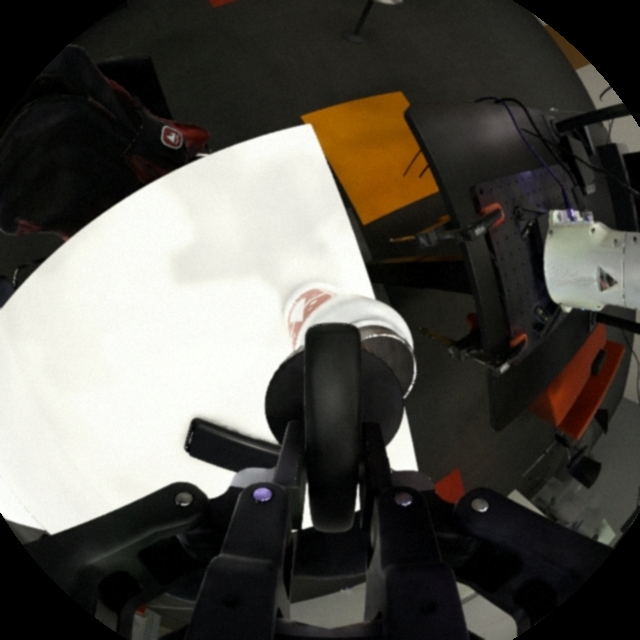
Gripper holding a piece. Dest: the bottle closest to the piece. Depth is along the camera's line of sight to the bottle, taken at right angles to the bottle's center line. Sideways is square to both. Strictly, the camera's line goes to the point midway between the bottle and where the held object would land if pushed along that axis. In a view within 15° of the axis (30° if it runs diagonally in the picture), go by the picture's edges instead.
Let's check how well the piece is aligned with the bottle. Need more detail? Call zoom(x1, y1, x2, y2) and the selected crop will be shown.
zoom(120, 260, 410, 550)
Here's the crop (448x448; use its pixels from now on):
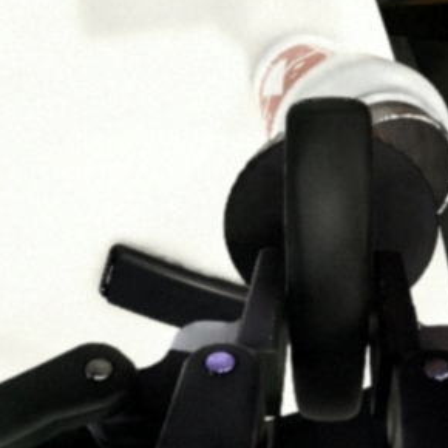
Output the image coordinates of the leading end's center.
[331, 208]
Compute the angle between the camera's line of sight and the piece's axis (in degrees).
24
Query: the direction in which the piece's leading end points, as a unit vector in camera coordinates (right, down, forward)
[0.06, -0.12, 0.99]
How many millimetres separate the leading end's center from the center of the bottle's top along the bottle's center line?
10.1 mm
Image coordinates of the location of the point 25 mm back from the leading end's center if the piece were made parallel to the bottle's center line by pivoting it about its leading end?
[350, 246]
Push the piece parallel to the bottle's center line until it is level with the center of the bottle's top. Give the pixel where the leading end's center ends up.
[325, 196]
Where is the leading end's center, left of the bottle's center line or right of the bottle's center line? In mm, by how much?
26.2 mm left
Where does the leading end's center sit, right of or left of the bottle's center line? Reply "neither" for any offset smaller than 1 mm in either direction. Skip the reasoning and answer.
Left
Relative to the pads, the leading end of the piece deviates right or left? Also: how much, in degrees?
1° right
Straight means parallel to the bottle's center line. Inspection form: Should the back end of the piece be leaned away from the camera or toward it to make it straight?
The back end should be leaned 12° away from the camera.
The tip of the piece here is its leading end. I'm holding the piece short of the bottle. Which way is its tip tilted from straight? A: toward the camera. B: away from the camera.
B
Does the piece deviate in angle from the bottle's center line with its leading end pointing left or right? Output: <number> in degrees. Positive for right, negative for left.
+9
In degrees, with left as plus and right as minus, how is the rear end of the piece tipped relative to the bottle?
+9°
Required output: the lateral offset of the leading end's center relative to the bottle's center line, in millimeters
29.8
